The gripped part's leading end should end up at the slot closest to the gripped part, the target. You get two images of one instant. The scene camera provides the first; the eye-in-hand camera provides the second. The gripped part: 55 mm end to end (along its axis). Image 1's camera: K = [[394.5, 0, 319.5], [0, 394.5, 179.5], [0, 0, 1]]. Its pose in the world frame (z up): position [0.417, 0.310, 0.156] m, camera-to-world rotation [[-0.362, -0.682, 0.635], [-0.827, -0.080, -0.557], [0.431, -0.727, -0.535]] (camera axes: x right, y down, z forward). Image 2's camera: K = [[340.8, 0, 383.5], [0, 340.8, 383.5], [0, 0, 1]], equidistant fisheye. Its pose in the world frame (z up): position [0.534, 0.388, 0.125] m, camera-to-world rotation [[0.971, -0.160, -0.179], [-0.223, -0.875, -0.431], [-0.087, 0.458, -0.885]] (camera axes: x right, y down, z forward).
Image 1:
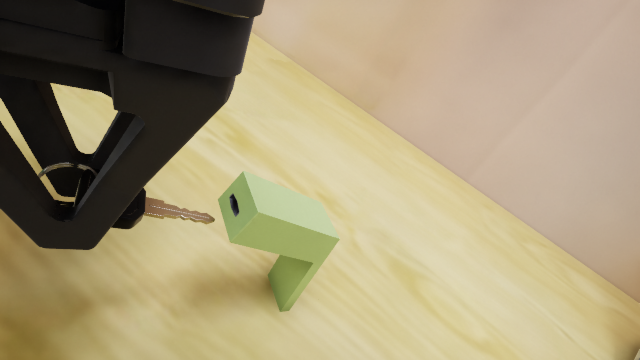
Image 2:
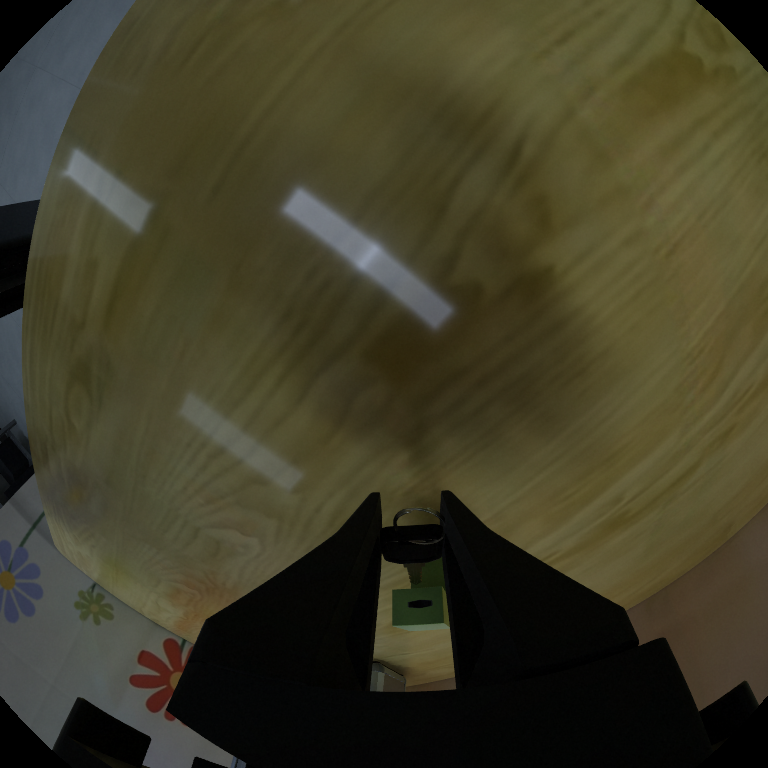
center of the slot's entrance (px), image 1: [234, 204]
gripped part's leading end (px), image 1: [214, 220]
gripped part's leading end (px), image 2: [416, 583]
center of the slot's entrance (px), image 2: [420, 603]
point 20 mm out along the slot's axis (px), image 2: [411, 597]
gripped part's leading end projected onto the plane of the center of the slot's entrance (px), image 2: [417, 584]
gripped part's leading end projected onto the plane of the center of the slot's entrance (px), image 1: [220, 222]

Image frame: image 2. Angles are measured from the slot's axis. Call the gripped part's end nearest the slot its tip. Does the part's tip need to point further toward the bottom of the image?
No

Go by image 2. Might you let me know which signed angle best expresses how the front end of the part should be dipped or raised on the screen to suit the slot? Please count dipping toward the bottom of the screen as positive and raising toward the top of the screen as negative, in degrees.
-11°

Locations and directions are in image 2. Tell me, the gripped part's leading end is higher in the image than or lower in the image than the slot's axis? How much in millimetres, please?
higher, 8.8 mm

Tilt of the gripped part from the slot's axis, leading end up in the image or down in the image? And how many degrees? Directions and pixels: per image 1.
up, 4 degrees

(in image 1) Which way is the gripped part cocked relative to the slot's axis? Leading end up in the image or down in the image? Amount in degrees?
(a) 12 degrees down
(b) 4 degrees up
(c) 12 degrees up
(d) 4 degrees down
b
